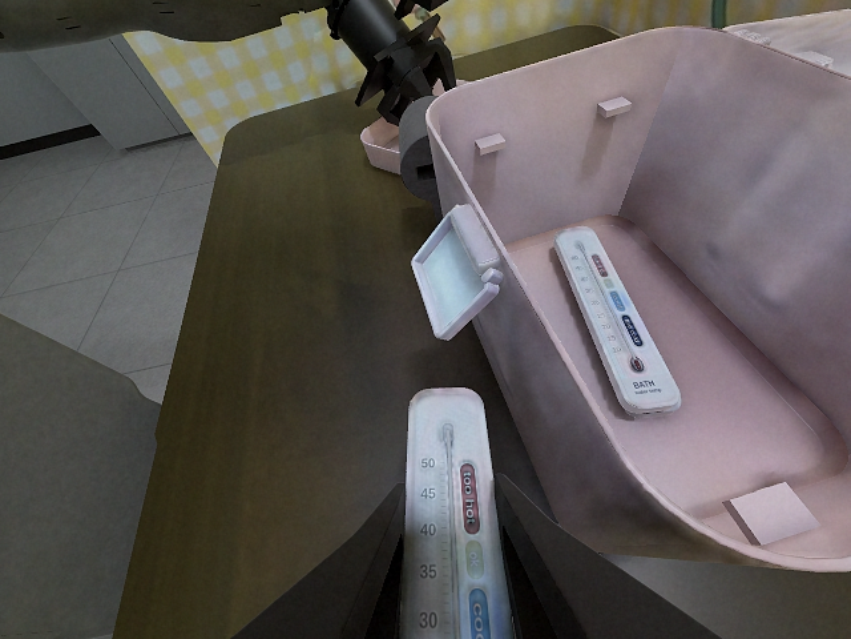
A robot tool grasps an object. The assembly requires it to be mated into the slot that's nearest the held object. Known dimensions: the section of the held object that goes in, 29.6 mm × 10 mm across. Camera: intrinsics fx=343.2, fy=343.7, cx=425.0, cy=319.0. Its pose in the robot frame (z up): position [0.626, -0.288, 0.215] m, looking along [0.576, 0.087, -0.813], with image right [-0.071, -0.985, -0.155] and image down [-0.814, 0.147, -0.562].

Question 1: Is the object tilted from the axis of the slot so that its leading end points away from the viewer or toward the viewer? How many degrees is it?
11° away
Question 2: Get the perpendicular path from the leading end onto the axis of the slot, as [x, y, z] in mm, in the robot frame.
[0.0, -11.5, -0.6]
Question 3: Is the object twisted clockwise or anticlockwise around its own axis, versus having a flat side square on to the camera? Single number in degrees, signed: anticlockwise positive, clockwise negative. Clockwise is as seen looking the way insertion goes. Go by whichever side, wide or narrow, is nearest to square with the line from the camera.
-1
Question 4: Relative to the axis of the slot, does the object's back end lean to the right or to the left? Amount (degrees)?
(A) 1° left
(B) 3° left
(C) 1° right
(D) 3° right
B
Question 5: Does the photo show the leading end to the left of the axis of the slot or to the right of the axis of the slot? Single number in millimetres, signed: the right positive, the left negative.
-11.5
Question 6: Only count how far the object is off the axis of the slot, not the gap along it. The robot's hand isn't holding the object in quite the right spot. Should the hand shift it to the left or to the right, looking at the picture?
It should shift it to the right.
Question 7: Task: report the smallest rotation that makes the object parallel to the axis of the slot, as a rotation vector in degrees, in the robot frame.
[0, -11, 3]
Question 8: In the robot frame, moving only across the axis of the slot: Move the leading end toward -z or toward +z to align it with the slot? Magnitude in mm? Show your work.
Move to the right ≈ 11.5 mm, along [0.00, -1.00, -0.02]
Move away from the viewer ≈ 0.3 mm, along [0.00, 0.02, -1.00]
z: 11.5 × -0.02 + 0.3 × -1.0 = -0.5 mm
Final answer: 0.5 mm -z
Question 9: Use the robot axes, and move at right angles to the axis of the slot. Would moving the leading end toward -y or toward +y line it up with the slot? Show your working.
Move to the right ≈ 11.5 mm, along [0.00, -1.00, -0.02]
Move away from the viewer ≈ 0.3 mm, along [0.00, 0.02, -1.00]
y: 11.5 × -1.0 + 0.3 × 0.02 = -11.5 mm
Final answer: -y
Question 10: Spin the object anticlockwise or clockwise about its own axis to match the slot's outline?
Anticlockwise
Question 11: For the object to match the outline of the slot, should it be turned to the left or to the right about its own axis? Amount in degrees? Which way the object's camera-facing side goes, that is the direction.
7° left
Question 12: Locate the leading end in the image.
[445, 393]
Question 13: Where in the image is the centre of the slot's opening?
[437, 170]
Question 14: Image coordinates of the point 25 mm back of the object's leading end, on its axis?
[448, 451]
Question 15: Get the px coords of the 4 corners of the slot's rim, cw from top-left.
[414, 167], [458, 158], [460, 173], [417, 181]
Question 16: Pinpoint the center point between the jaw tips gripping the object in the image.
[449, 495]
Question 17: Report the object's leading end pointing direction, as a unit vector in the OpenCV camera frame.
[0.00, -0.70, 0.71]
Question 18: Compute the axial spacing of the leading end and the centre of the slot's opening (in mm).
163.4
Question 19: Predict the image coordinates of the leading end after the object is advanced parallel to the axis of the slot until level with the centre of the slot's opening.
[421, 172]
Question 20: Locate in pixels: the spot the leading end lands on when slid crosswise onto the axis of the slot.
[472, 390]
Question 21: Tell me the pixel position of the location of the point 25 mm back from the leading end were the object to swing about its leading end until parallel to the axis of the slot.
[452, 455]
